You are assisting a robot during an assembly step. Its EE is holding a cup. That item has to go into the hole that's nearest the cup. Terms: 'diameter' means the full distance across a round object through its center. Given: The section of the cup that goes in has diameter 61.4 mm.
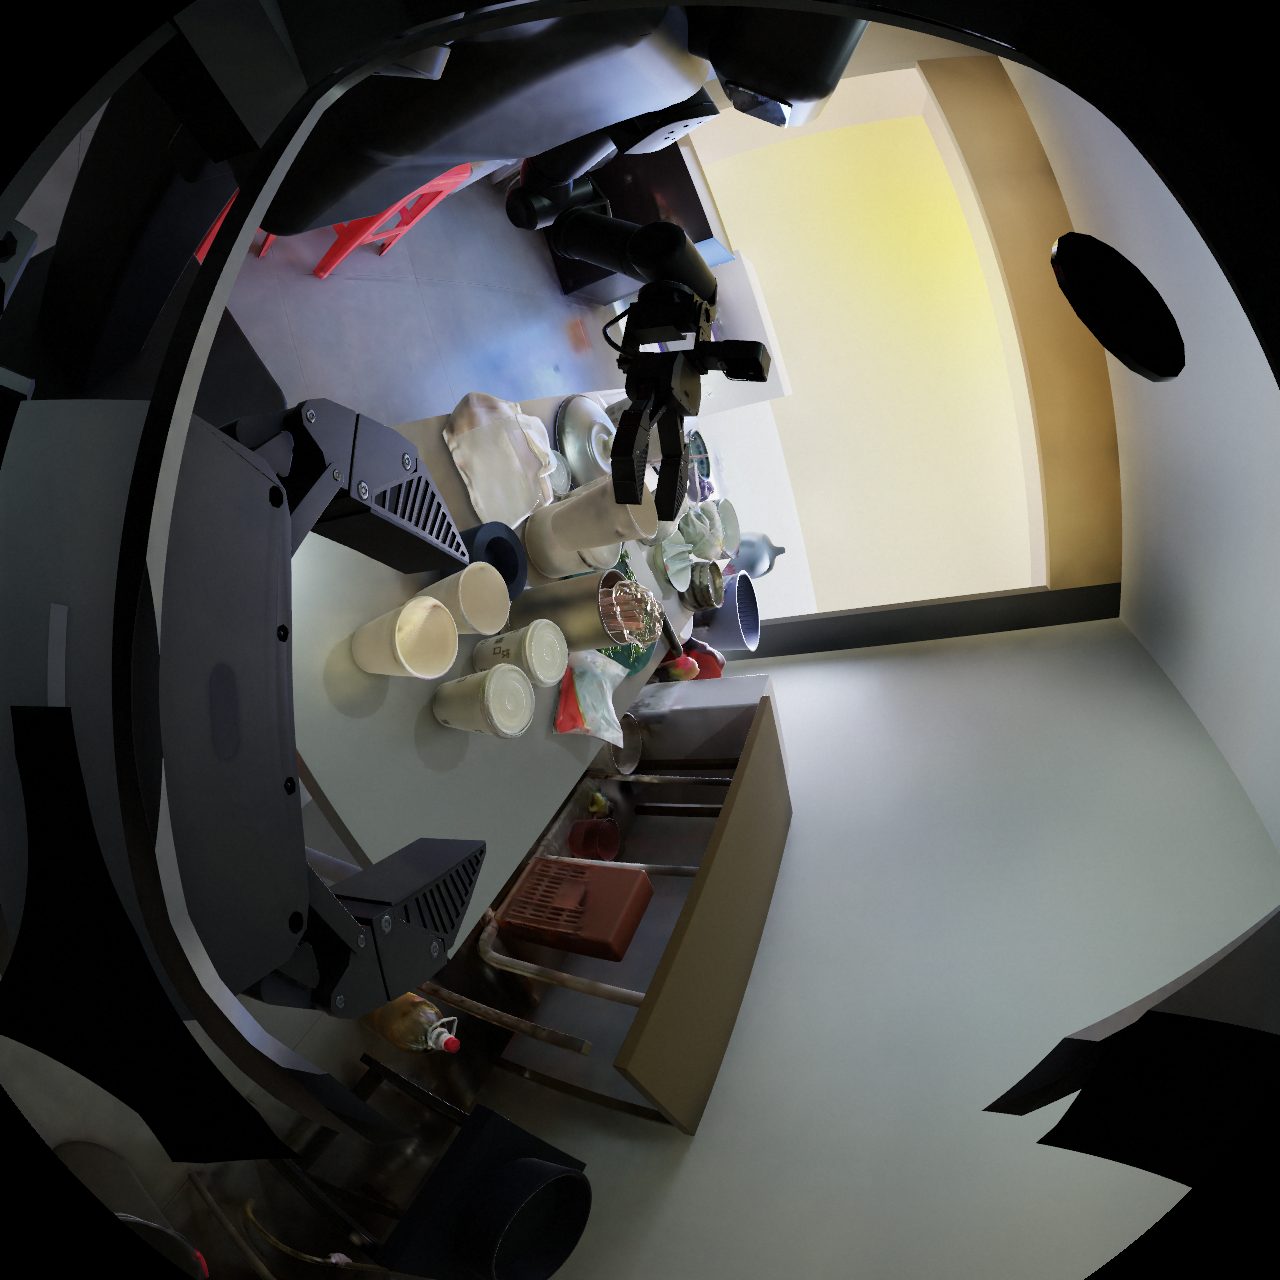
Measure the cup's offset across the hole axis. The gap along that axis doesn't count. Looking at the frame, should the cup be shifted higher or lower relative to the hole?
Lower
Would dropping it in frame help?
Yes
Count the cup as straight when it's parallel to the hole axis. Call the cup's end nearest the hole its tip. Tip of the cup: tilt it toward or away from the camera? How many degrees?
Away, 3°
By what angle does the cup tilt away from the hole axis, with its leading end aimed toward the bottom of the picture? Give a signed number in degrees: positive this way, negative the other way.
6
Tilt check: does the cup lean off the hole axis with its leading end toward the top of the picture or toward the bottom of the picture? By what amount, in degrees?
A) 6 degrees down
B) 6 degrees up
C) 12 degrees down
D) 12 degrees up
A
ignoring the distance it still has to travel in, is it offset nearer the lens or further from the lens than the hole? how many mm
further from the lens, 5.4 mm
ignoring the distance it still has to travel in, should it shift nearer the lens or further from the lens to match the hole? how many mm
nearer the lens, 5.4 mm
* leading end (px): x=564, y=530
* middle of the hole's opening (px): x=502, y=561
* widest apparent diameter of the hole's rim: 51 px
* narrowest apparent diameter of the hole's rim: 33 px
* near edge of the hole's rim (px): x=485, y=566
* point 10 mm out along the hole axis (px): x=508, y=559
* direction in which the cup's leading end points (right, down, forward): [-0.88, 0.21, 0.43]
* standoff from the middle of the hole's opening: 0.0970 m
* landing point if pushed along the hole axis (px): x=501, y=547
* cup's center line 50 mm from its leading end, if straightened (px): x=601, y=521
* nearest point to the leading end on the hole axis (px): x=565, y=545
